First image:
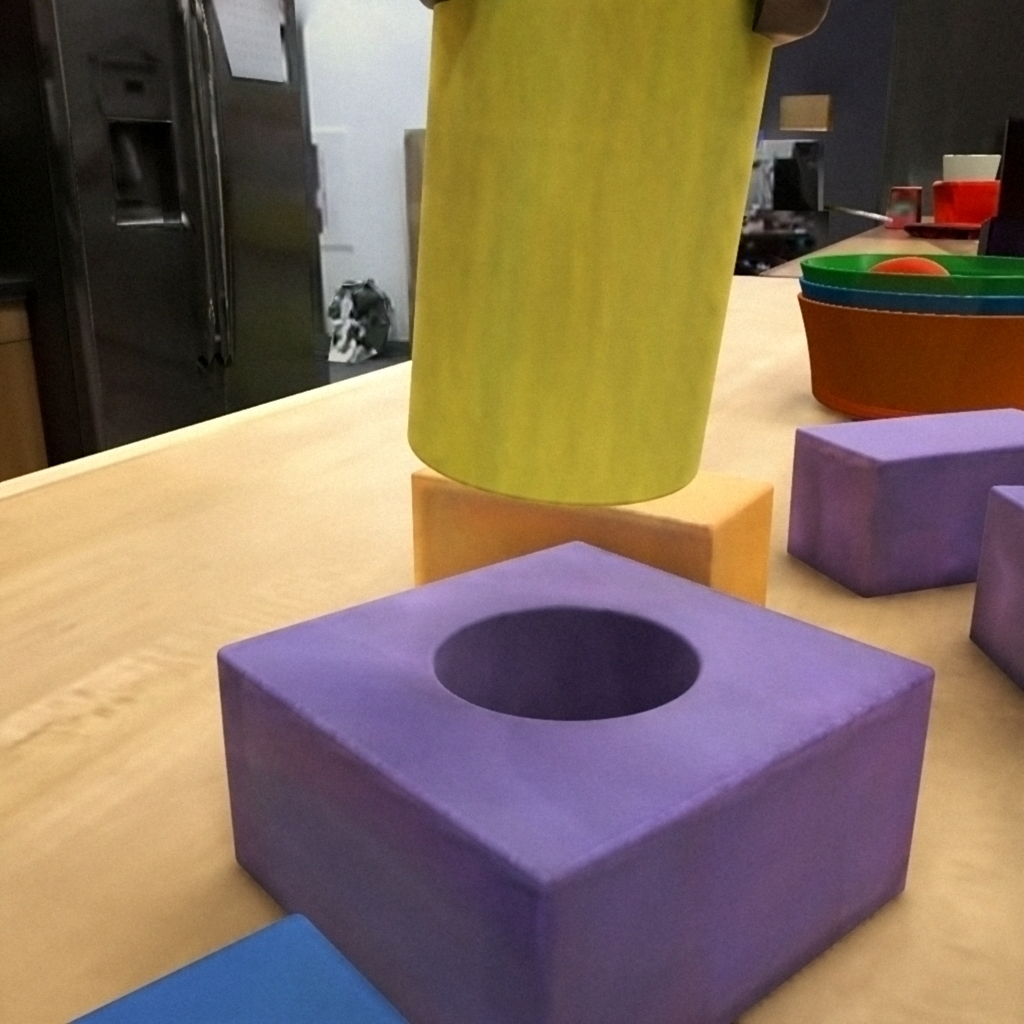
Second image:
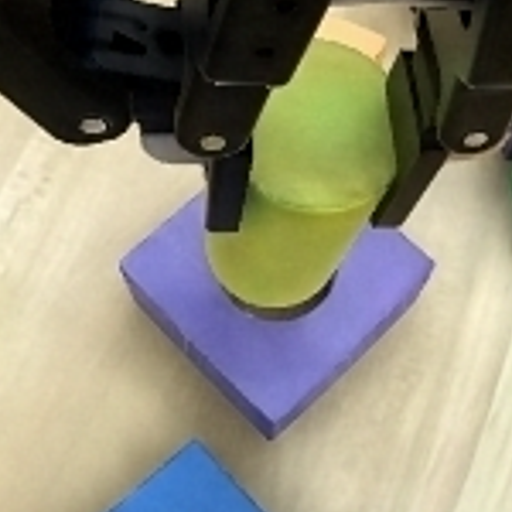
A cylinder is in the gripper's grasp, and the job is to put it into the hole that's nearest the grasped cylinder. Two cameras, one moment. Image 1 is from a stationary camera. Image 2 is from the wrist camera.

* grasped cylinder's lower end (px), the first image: (552, 450)
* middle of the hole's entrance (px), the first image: (565, 656)
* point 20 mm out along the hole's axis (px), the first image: (567, 527)
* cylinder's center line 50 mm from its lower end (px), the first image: (601, 36)
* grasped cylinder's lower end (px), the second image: (272, 242)
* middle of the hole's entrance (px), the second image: (277, 264)
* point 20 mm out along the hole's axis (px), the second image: (278, 238)
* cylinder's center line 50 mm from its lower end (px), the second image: (298, 171)
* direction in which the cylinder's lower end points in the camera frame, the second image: [0.05, 0.32, 0.95]
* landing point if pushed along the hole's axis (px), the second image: (271, 283)
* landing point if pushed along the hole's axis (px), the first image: (550, 677)
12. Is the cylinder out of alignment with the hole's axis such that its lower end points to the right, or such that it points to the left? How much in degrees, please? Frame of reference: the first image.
left, 5.8°
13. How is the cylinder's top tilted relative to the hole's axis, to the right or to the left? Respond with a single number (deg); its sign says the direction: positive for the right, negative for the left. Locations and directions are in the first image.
5.8
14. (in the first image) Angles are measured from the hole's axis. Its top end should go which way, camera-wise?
Away from the camera.
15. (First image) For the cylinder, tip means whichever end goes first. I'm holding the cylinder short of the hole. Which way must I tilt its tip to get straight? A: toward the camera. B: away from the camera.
A
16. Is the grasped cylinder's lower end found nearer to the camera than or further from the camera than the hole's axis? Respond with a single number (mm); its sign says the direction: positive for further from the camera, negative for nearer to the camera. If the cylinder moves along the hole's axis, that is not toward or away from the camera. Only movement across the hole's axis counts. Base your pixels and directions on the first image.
-6.8
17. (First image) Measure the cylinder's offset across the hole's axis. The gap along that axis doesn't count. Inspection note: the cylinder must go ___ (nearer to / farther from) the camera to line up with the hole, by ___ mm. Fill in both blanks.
Farther from, 6.8 mm
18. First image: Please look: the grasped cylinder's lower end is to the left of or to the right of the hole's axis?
left
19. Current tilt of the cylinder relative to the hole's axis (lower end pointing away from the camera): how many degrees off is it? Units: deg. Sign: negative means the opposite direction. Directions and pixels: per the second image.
5.0
